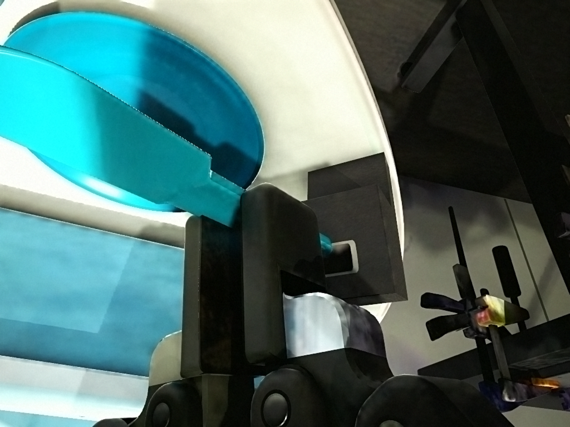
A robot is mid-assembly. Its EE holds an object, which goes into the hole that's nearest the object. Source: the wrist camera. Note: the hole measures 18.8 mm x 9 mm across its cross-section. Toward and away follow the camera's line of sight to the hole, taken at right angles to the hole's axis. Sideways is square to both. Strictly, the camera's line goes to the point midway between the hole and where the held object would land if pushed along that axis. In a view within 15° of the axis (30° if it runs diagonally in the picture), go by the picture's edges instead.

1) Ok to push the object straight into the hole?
No. Tilt the object's back end 13° to the near side, pivoting on its leading end. Twist it 7° clockwise, as seen from its back end. Then slide it straight in.
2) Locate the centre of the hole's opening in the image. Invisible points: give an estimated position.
[323, 261]
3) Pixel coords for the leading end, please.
[321, 254]
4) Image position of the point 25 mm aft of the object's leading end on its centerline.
[272, 229]
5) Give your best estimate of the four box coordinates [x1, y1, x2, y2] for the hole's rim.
[295, 242, 353, 278]
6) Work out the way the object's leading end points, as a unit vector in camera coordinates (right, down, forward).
[0.59, 0.34, 0.73]
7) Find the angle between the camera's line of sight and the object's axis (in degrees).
36
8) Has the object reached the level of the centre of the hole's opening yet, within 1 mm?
No
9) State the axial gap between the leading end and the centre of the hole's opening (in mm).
4.5
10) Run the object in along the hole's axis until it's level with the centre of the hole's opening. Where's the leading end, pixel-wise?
[326, 256]
